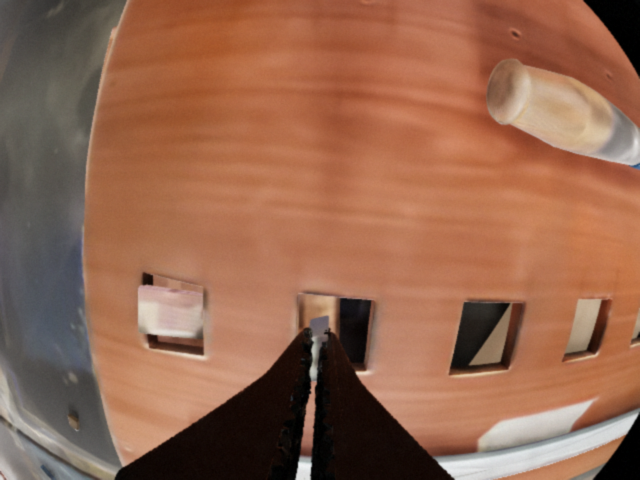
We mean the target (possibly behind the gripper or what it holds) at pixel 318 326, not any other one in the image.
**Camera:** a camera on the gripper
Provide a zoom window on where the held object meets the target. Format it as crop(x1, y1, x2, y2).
crop(260, 210, 420, 370)
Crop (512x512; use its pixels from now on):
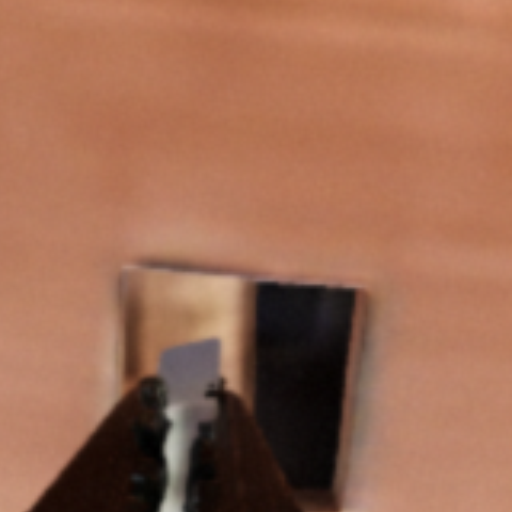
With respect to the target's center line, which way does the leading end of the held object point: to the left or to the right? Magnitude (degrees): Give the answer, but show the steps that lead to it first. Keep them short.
Leading end at (184, 407)
10 mm back along its center line: (179, 464)
If it were straight, that would be at (181, 446)
The difference has a component of 0.4 px to the left
At about 10.33 px/mm, that's 0.4 / 10.33 = 0.0 mm
Its rear end leans asin(0.0 / 10) = 0° that way
So: 0°
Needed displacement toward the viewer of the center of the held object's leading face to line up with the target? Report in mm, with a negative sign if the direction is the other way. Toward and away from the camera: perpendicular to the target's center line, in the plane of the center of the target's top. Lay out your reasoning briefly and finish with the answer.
Leading end at (184, 407), target at (186, 373)
Gap along the axis ≈ 29.9 mm
Pushed straight on, it lands at (193, 321)
Its miss has a component of 52.4 px toward the viewer
Scale that way ≈ 6.85 px/mm
Offset = 52.4 / 6.85 = 7.6 mm
So: -7.6
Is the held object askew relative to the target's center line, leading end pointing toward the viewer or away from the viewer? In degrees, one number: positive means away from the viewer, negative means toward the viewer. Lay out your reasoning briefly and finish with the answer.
Leading end at (184, 407)
10 mm back along its center line: (179, 464)
If it were straight, that would be at (181, 446)
The difference has a component of 18.4 px away from the viewer
At about 9.08 px/mm, that's 18.4 / 9.08 = 2.0 mm
Its rear end leans asin(2.0 / 10) = 12° that way, so its leading end points toward the viewer
So: -12
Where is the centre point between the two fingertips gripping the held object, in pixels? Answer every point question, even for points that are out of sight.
(183, 426)
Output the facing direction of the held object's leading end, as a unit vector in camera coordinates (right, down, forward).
[0.05, -0.28, 0.96]
